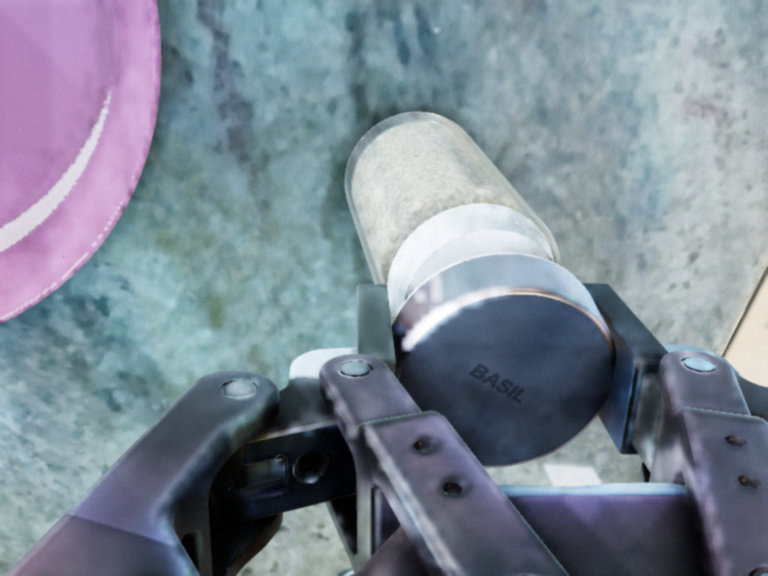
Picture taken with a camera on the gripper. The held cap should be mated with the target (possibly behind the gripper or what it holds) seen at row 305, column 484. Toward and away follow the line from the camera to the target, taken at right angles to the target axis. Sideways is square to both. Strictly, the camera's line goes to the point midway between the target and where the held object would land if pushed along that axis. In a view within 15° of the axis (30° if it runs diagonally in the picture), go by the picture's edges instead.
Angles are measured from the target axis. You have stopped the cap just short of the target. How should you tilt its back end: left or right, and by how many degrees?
Right, 4.3°
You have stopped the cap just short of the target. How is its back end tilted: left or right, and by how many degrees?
Left, 4.3°
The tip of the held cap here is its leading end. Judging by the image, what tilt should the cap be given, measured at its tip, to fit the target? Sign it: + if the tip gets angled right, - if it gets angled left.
-4.3°
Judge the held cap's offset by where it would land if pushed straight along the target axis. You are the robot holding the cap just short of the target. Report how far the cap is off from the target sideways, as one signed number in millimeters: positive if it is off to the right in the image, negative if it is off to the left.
-2 mm
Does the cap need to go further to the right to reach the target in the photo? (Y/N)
Y
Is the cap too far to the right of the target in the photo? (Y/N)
N
